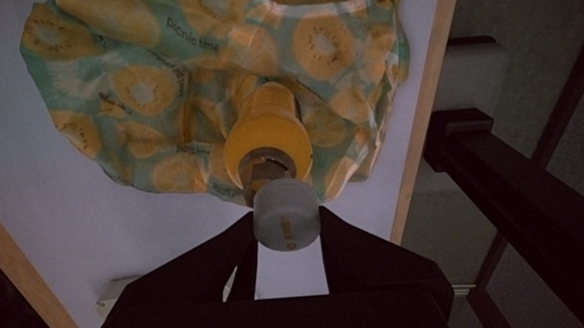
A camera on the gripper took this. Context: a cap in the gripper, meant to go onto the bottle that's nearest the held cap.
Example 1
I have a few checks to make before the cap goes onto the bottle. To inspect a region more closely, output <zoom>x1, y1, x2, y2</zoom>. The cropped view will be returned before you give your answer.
<zoom>230, 90, 370, 230</zoom>
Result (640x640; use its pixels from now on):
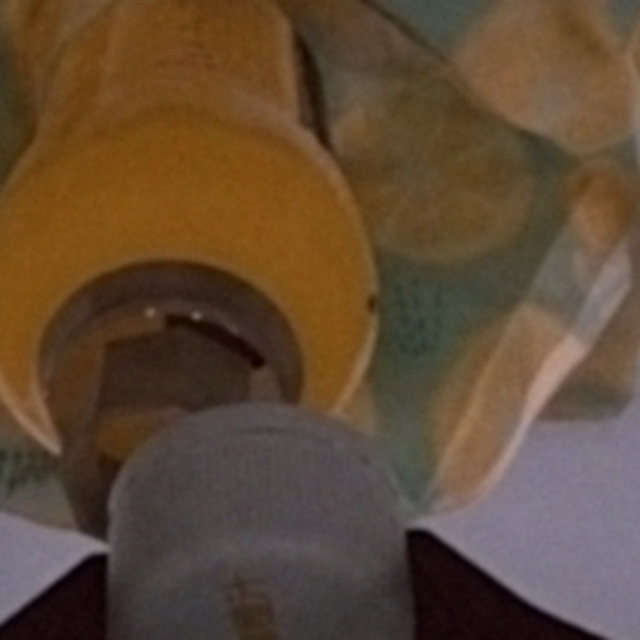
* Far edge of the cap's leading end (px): (249, 605)
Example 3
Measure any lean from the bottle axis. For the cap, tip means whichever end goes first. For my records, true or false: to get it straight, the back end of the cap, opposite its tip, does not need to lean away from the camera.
True
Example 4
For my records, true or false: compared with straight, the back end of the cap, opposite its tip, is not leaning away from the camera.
False
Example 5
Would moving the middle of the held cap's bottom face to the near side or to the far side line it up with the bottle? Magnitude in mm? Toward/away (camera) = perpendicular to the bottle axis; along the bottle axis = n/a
Far side, 9 mm
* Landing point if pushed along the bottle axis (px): (253, 424)
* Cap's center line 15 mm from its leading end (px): (261, 618)
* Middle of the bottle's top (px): (163, 483)
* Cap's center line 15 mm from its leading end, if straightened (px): (257, 605)
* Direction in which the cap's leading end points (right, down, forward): [-0.06, -0.62, 0.78]
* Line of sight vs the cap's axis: 45.6°
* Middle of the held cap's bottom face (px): (255, 509)
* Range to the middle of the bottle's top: 16.2 cm
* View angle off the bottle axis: 37.6°
